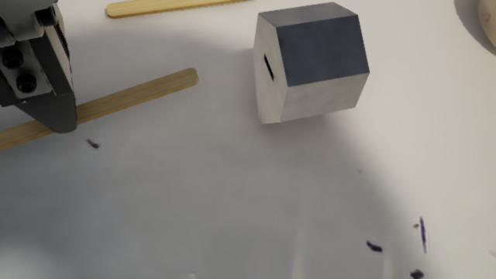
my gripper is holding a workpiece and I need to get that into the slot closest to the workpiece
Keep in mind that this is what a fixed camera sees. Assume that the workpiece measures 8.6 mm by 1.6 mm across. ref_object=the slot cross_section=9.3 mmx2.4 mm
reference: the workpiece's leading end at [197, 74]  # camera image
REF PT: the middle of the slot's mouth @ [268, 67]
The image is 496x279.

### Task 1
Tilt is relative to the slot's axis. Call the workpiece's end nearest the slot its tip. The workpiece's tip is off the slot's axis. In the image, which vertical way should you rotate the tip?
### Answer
Down

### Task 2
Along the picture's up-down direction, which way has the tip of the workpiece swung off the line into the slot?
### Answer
Upward

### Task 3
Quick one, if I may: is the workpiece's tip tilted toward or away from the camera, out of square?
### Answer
Toward

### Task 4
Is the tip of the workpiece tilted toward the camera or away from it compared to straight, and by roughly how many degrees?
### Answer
Toward the camera, 11°

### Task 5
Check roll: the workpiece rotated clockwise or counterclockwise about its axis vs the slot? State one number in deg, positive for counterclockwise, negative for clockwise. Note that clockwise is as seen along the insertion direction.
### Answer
15

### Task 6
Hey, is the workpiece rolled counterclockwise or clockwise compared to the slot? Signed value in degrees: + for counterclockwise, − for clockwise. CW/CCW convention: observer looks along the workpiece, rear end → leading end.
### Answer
15

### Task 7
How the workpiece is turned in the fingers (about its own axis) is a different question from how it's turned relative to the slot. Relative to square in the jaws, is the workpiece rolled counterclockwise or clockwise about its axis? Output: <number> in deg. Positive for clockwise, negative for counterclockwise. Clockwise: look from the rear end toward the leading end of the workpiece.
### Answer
-15

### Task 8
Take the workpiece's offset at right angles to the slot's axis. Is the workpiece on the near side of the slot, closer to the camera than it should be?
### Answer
No

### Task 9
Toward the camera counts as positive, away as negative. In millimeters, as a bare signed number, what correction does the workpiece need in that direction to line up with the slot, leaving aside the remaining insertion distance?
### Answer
4

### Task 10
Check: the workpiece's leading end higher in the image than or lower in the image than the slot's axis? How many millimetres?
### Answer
higher, 2 mm

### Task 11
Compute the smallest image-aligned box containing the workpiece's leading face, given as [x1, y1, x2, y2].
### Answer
[195, 66, 200, 83]

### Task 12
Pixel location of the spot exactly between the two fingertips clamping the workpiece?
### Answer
[68, 126]

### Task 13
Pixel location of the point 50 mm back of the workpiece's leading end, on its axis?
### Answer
[63, 119]

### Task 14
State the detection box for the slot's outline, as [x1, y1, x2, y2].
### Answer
[264, 55, 273, 79]

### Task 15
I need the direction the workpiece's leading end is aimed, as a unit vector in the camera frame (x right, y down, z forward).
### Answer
[0.95, -0.32, 0.01]

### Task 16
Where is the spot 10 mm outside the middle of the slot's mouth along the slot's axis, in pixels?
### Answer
[241, 71]

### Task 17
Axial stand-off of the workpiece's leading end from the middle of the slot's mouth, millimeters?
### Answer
25 mm

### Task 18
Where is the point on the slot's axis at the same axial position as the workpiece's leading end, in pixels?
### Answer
[200, 79]

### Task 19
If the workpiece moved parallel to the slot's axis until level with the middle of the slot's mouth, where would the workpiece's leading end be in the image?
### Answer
[265, 63]

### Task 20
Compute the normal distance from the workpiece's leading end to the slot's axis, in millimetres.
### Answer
4 mm
